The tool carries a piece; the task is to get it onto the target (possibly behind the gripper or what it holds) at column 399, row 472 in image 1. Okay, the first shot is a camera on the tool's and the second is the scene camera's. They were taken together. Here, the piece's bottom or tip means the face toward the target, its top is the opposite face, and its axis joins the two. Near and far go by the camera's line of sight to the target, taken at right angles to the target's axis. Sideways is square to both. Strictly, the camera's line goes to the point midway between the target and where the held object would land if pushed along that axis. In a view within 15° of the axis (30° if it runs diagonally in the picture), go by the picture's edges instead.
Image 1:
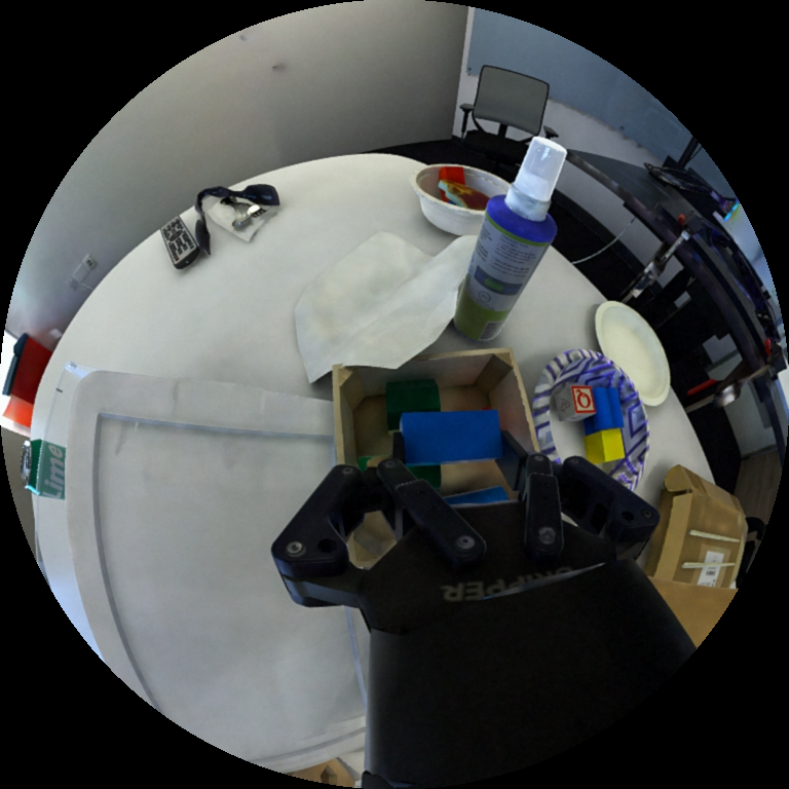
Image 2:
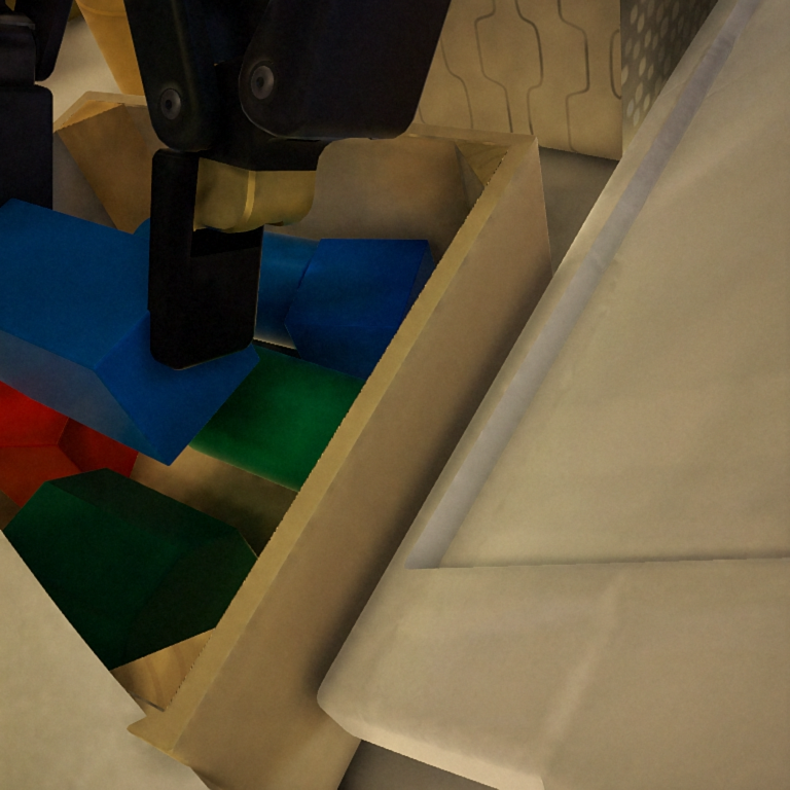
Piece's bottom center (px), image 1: [443, 443]
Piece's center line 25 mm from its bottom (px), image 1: [452, 436]
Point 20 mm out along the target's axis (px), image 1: [400, 470]
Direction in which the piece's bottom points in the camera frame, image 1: [-0.03, 0.32, 0.95]
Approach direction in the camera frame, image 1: [-0.01, 0.34, 0.94]
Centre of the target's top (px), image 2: [293, 391]
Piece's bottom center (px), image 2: [120, 370]
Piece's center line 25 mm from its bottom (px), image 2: [58, 286]
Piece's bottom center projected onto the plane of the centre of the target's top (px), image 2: [149, 408]
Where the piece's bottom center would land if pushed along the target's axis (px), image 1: [440, 446]
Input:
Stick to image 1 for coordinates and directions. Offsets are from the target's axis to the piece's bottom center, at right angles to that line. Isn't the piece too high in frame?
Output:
Yes
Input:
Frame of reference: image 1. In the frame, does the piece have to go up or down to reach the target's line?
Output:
It has to go down in the frame.
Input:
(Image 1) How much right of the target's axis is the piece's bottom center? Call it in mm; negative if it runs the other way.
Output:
29.2
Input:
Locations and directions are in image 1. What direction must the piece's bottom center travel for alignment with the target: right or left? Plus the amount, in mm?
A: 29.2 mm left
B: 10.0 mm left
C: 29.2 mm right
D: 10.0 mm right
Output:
A
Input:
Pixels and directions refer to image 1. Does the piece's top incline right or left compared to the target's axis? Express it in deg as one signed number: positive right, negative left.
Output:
1
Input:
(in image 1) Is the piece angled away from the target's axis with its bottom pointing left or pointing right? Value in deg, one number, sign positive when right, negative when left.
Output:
-1
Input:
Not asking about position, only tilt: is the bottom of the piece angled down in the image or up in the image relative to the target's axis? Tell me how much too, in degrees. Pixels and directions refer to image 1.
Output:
Up, 1 degree
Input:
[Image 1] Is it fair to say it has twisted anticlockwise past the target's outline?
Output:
No
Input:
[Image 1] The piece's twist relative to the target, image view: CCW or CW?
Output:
CW
